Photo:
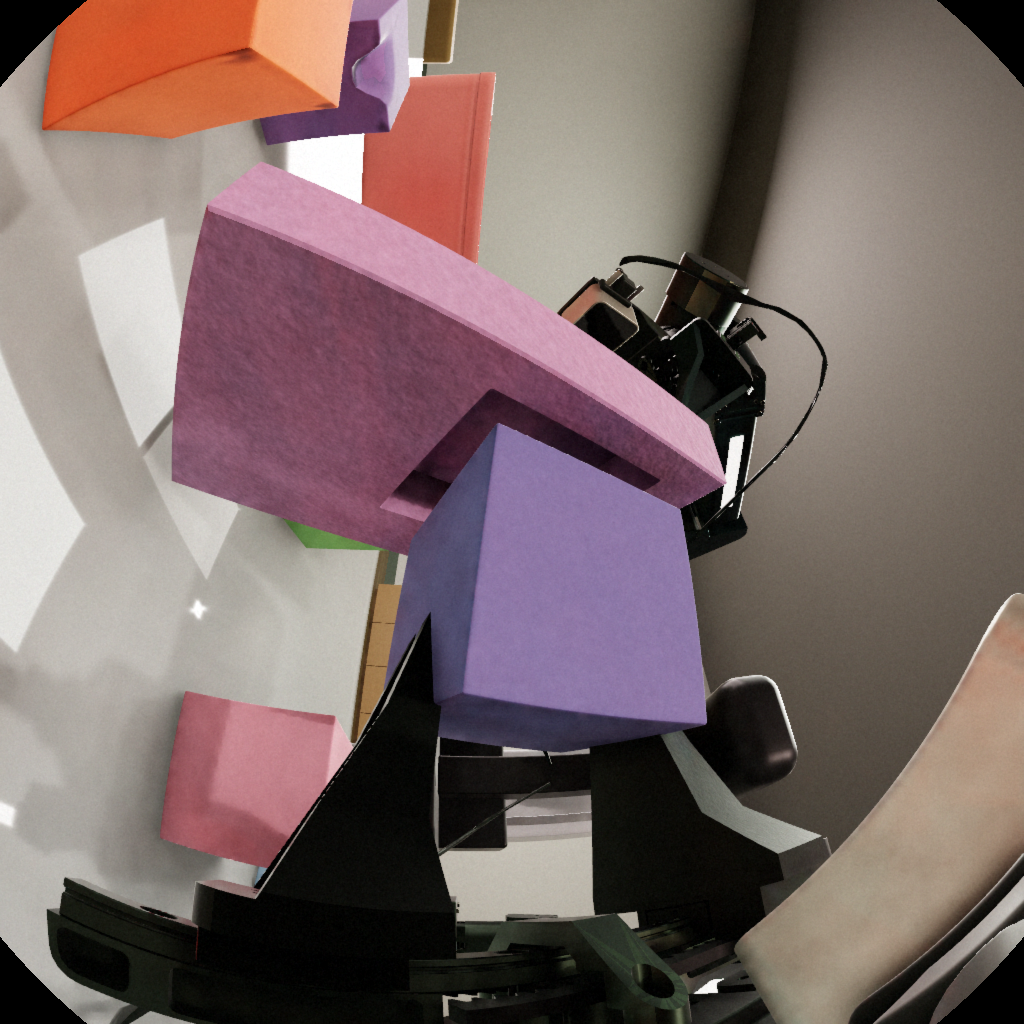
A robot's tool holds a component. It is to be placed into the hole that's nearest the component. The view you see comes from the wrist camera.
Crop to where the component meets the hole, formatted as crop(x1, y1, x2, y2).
crop(220, 190, 820, 790)
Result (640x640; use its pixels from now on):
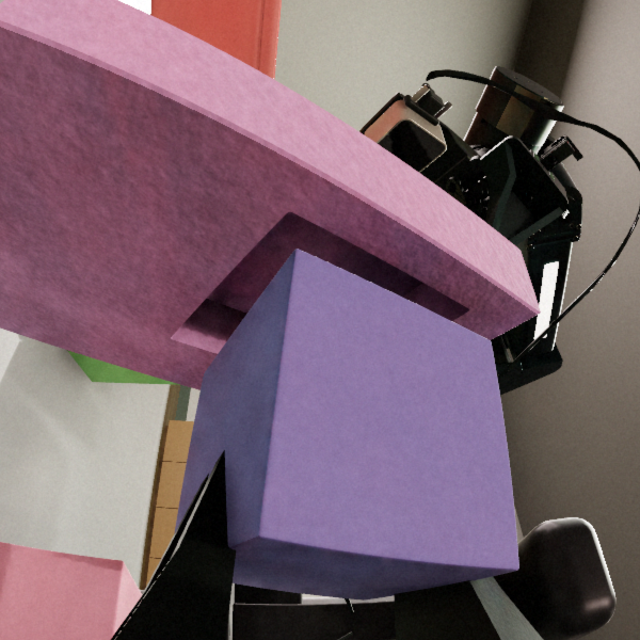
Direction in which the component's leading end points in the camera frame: [0.06, -0.81, 0.59]

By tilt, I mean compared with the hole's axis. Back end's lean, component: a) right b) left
b

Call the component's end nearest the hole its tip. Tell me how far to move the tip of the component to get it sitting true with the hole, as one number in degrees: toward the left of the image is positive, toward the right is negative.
4°
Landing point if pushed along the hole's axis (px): (339, 323)
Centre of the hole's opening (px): (317, 324)
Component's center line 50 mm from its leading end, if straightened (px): (349, 543)

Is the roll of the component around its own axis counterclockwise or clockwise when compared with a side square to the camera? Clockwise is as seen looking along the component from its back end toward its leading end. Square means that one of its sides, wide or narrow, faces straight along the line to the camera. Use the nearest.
Clockwise

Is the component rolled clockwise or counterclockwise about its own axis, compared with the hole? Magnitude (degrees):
Counterclockwise, 8°

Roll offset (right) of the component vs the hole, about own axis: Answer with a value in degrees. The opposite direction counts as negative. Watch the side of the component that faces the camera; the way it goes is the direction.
-8
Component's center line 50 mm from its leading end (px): (334, 539)

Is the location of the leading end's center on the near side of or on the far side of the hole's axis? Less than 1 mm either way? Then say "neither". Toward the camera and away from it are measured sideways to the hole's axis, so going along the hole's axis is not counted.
neither

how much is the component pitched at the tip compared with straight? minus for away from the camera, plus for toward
-6°

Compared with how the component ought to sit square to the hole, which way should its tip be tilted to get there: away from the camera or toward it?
Toward it
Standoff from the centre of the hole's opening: 11.7 mm
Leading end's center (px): (341, 358)
